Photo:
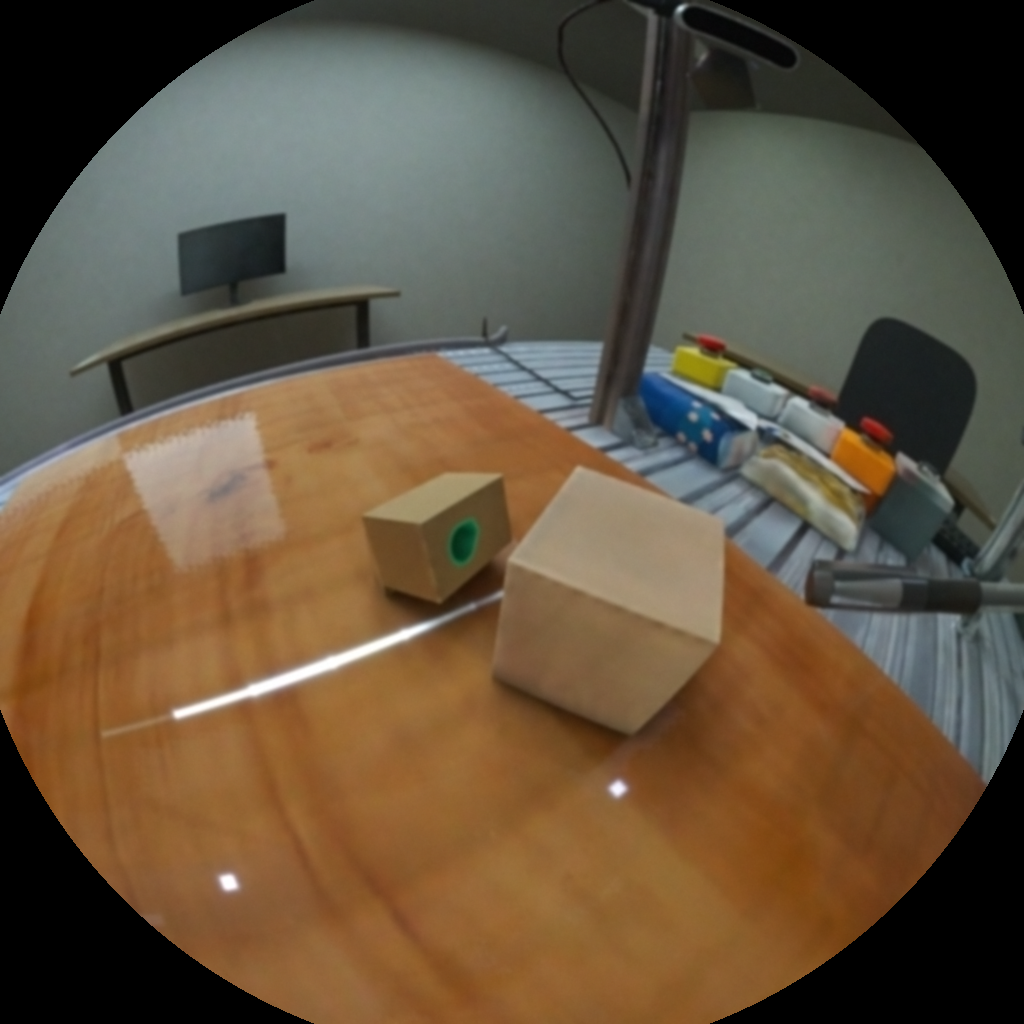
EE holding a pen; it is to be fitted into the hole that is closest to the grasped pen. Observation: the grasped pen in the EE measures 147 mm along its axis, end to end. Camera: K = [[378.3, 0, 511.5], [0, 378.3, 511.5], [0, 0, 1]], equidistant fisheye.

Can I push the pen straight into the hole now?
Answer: Yes. It's lined up and straight, so slide it straight in.
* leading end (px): [808, 583]
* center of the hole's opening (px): [464, 541]
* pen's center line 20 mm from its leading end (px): [866, 587]
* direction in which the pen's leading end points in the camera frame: [-0.86, -0.07, 0.50]
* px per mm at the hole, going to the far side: 1.6
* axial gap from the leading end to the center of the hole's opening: 120 mm
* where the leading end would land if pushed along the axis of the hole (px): [464, 541]
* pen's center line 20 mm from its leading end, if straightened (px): [866, 588]
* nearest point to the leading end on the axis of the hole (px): [808, 583]
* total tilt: 1 degree
